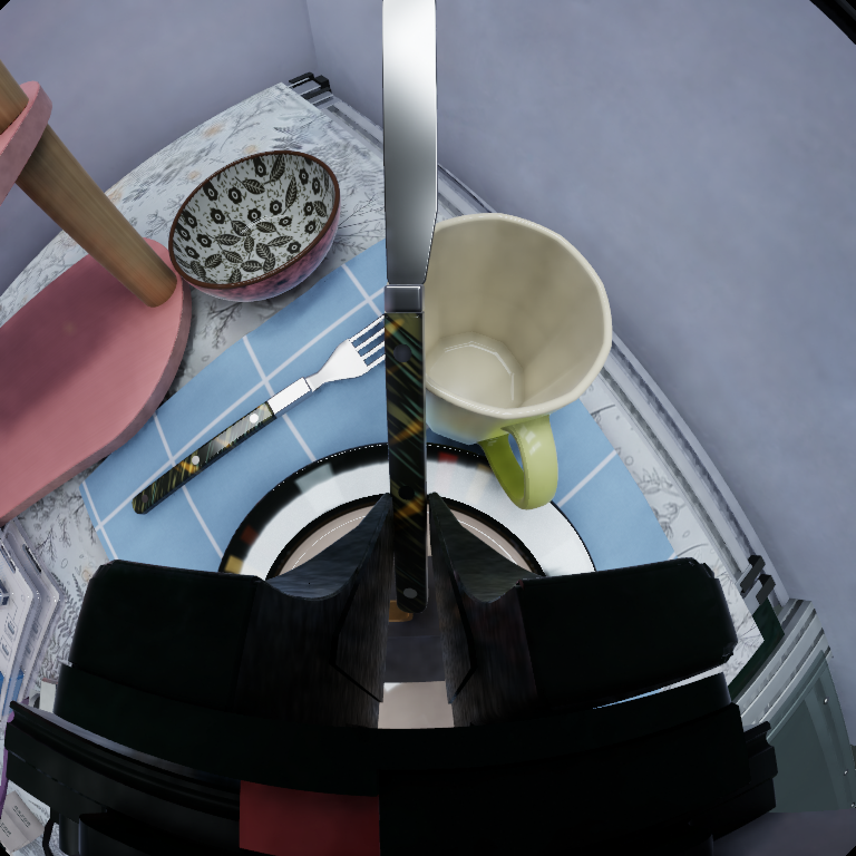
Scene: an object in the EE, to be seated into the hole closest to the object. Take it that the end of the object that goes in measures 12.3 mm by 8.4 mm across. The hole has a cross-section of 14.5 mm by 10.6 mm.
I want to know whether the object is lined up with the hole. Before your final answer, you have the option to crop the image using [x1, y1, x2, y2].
[350, 530, 470, 650]
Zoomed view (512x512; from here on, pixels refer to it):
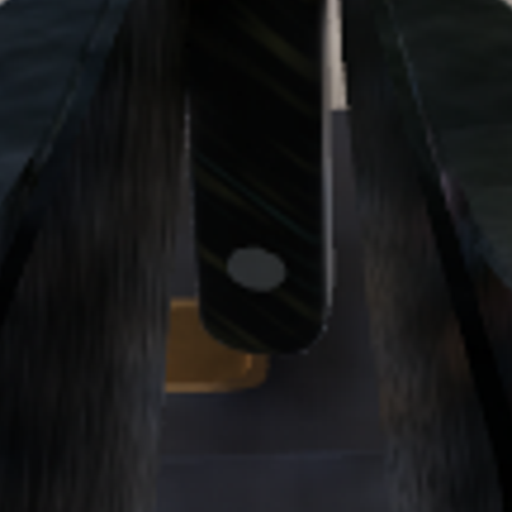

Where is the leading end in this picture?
(267, 332)

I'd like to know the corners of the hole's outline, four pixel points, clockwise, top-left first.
(105, 308), (247, 306), (250, 381), (101, 383)

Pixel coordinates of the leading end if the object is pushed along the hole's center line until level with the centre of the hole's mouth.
(267, 357)

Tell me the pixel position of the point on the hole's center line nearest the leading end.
(174, 319)

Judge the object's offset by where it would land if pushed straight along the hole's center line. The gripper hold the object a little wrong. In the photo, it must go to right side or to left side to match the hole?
Left side

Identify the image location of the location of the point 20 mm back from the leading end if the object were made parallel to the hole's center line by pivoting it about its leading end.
(263, 180)

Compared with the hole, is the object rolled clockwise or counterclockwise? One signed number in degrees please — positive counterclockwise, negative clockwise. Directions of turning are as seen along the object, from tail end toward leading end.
-10

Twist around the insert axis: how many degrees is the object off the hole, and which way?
10°, clockwise

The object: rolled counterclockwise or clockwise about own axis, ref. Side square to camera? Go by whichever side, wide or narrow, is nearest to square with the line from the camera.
clockwise

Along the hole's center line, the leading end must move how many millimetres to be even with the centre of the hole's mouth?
3.7 mm

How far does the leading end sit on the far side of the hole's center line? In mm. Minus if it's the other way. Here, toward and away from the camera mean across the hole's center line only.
-2.3

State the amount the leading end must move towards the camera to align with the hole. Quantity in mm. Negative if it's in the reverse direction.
-2.3

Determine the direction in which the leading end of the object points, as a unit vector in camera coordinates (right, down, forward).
[0.00, 0.93, 0.37]

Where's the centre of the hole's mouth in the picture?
(176, 344)
